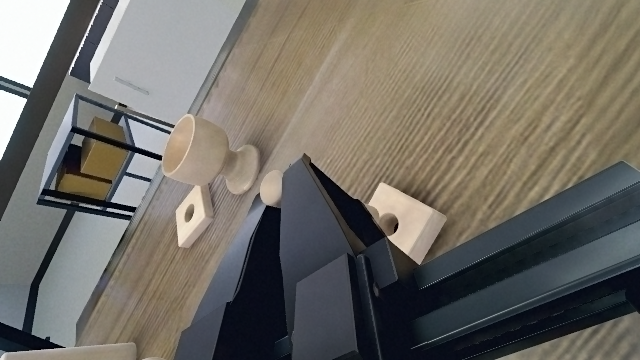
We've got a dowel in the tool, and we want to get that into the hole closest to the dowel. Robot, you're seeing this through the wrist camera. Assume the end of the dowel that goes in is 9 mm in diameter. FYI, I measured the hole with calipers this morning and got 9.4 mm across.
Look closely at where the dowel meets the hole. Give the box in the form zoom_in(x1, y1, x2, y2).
zoom_in(330, 170, 440, 280)
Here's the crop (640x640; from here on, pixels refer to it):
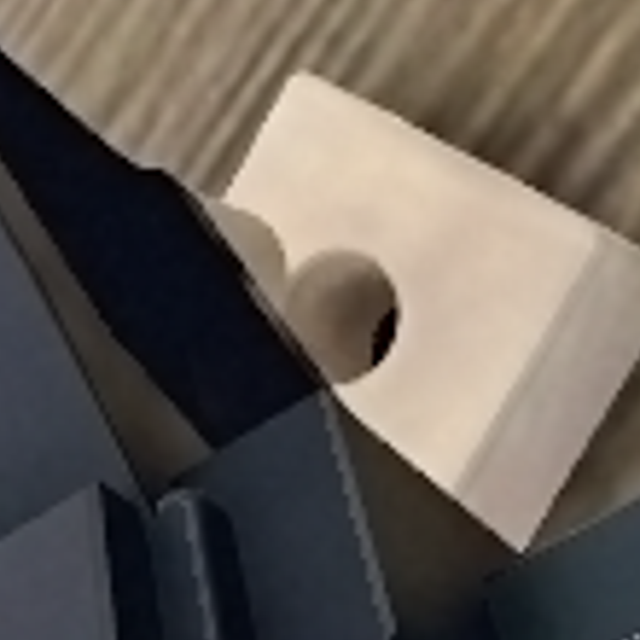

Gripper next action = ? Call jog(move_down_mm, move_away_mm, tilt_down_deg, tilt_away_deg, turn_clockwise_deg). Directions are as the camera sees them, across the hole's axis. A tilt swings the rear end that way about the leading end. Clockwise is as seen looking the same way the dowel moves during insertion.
jog(-0.2, 4.1, -1, 4, 0)
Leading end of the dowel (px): [226, 278]
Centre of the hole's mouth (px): [333, 315]
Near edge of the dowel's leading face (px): [285, 300]
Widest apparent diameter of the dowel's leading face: 141 px
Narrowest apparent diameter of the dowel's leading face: 123 px
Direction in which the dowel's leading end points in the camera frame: [0.61, 0.25, 0.75]
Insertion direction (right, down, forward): [0.66, 0.29, 0.70]
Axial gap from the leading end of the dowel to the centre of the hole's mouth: 20.4 mm
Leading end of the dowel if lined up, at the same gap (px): [177, 257]
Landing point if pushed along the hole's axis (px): [380, 335]
